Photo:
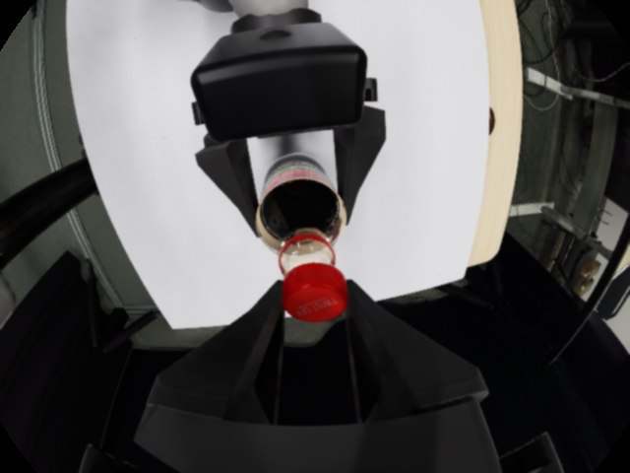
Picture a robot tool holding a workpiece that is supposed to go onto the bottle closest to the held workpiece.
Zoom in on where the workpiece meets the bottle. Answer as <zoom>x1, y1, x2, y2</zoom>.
<zoom>250, 230, 360, 340</zoom>
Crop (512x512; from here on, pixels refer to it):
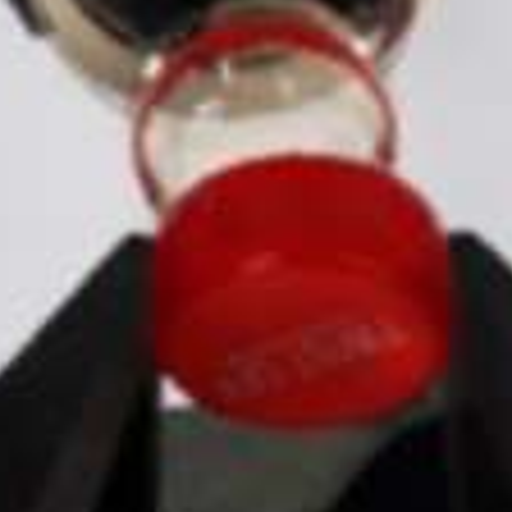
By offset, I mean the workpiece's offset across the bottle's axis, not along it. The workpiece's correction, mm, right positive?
-1.9 mm
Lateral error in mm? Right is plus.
1.9 mm
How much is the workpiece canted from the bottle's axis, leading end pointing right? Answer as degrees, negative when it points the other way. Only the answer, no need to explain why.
6.4
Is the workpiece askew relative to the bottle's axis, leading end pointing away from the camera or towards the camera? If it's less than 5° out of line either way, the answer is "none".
Towards
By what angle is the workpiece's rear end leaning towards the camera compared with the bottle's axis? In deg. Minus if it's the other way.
-7.1
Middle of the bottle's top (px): [275, 217]
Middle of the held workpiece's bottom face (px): [300, 255]
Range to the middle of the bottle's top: 12.4 cm
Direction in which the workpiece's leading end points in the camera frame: [-0.02, -0.61, 0.79]
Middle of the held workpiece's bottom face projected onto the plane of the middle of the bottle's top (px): [293, 214]
